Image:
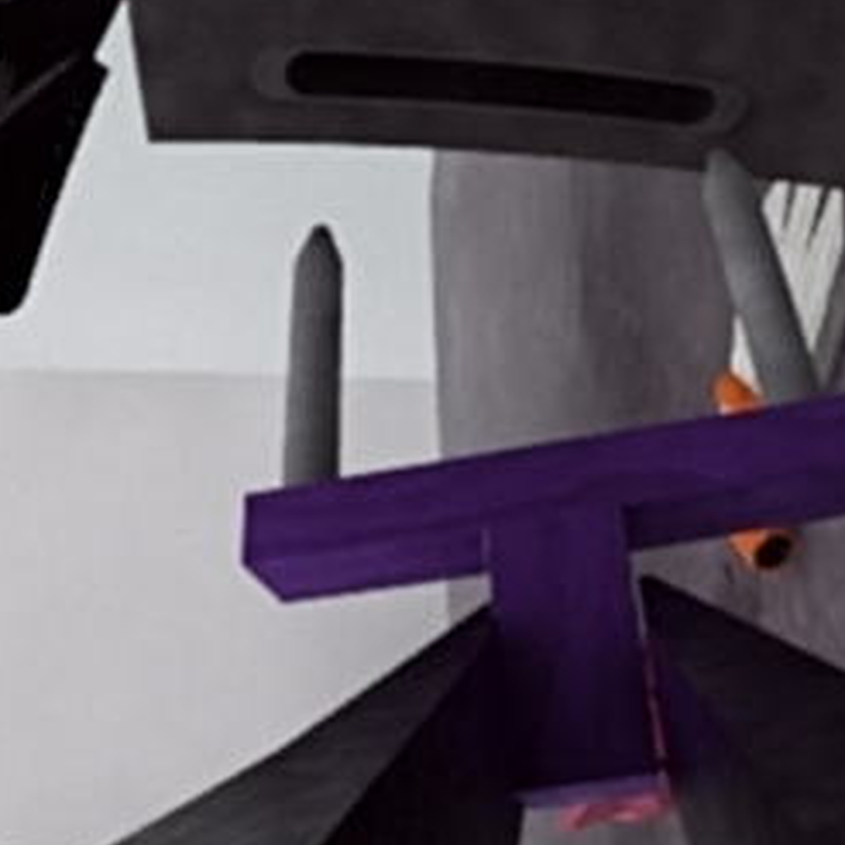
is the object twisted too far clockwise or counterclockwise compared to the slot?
counterclockwise
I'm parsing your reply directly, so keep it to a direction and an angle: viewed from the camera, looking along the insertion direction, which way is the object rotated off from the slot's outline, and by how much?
counterclockwise 20.7°
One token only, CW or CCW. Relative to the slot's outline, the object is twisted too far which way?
CCW
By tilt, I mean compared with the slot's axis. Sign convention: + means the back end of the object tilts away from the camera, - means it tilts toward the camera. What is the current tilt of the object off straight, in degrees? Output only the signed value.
-7.8
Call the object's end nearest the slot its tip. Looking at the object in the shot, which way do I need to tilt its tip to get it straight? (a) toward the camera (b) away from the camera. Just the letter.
a
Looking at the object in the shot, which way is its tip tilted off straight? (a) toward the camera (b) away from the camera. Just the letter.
b
